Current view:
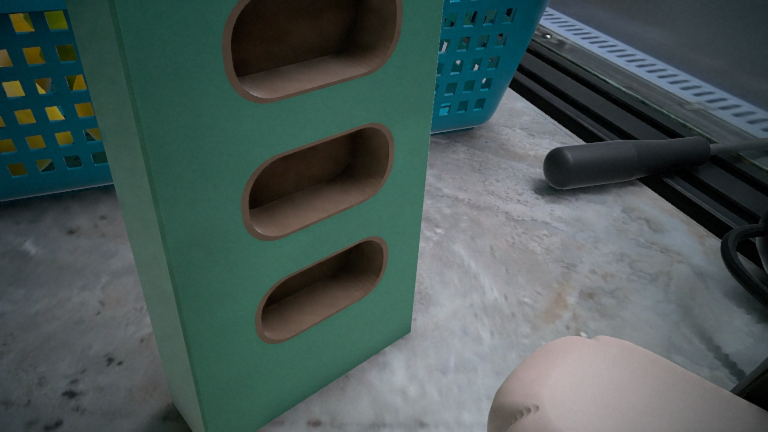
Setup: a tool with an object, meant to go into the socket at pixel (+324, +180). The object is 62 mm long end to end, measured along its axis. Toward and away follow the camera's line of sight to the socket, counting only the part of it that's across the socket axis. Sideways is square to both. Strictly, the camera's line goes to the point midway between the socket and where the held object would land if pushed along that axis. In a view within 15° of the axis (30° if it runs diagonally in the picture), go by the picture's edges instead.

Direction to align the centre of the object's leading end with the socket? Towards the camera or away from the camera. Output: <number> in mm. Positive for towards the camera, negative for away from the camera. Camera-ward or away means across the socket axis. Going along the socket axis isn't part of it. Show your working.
Leading end at [511, 379], socket at [324, 180]
Gap along the axis ≈ 61.2 mm
Pushed straight in, it lands at [327, 233]
Its miss has a component of 33.7 px away from the camera
Scale that way ≈ 2.64 px/mm
Offset = 33.7 / 2.64 = 12.8 mm
Answer: 12.8
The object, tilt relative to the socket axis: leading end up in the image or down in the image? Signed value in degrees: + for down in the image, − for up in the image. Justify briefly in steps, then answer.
Leading end at [511, 379]
10 mm back along its center line: [556, 408]
If it were straight, that would be at [553, 413]
The difference has a component of 5.8 px up in the image
At about 5.32 px/mm, that's 5.8 / 5.32 = 1.1 mm
Its tail end leans asin(1.1 / 10) = 6° that way, so its leading end points down in the image
Answer: 6
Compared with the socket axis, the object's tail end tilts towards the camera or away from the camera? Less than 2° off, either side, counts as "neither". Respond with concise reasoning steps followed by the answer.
Leading end at [511, 379]
10 mm back along its center line: [556, 408]
If it were straight, that would be at [553, 413]
The difference has a component of 0.3 px away from the camera
At about 1.33 px/mm, that's 0.3 / 1.33 = 0.2 mm
Its tail end leans asin(0.2 / 10) = 1° that way, so its leading end points towards the camera
Answer: neither
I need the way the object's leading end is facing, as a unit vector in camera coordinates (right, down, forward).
[-0.73, -0.38, 0.57]
